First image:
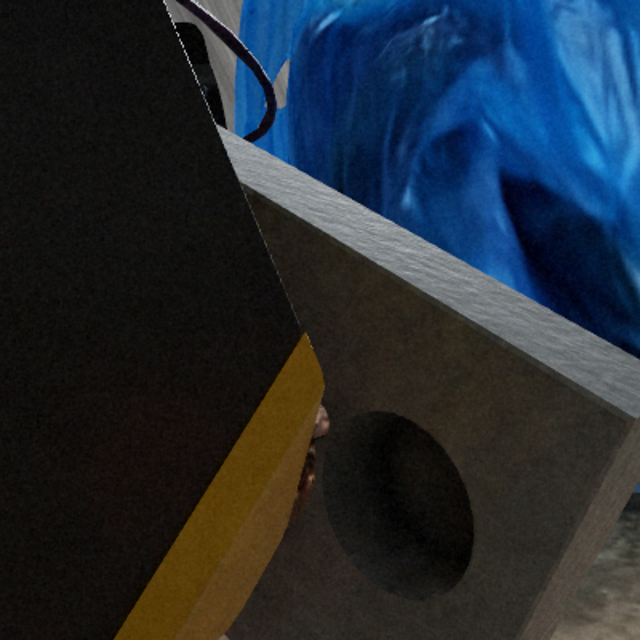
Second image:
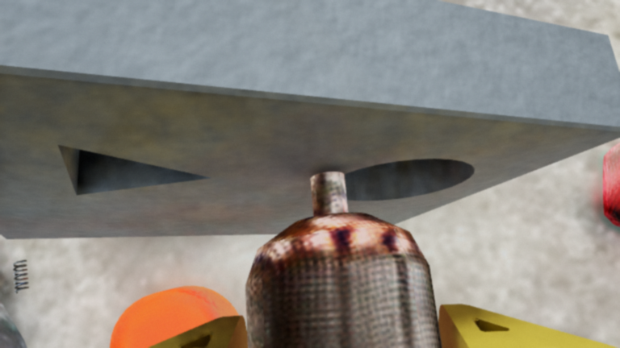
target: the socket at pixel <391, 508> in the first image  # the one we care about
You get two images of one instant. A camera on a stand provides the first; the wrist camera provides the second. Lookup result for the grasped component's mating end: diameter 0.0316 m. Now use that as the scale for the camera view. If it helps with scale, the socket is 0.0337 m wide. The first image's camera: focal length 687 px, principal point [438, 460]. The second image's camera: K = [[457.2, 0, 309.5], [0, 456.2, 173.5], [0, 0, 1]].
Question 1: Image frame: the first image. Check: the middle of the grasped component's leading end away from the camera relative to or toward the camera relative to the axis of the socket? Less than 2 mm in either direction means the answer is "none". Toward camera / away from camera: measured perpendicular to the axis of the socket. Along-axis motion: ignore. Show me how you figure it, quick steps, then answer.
The first image: leading end at [315, 419], socket at [391, 508]
The second image: leading end at [327, 176], socket at [397, 183]
Let g be the gap along the axis, d the offset away from the first image's camera, and s the offset downward in the first image
s ≈ -19.0 mm
In the first image it looks 5.4 mm out along the axis: 0.73 g + 0.67 d + 0.08 s = 5.4
In the second image it looks -13.7 mm across the axis (right is positive): -0.97 d + 0.25 s = -13.7
Solving: g = 1.0 mm, d = 9.2 mm
Answer: Away
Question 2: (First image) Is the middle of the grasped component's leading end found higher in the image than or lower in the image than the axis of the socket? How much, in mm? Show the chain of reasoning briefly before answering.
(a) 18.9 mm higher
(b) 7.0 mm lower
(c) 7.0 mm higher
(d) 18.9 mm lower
Leading end at [315, 419], socket at [391, 508]
Gap along the axis ≈ 0.8 mm
Pushed straight in, it lands at [319, 418]
Its miss has a component of 109.9 px up in the image
Scale that way ≈ 5.8 px/mm
Offset = 109.9 / 5.8 = 18.9 mm
Answer: a
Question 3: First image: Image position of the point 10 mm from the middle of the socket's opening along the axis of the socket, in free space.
[349, 528]
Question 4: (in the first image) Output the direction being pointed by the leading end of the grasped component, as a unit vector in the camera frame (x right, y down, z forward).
[0.62, -0.27, 0.73]
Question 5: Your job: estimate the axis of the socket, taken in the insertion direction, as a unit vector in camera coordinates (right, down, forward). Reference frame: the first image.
[0.62, -0.27, 0.74]
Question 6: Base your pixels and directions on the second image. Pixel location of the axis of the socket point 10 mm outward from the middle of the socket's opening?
[403, 225]
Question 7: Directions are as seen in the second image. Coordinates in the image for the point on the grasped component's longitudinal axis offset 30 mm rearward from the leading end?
[340, 332]
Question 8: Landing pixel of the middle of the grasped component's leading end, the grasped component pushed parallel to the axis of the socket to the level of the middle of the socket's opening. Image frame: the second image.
[327, 172]
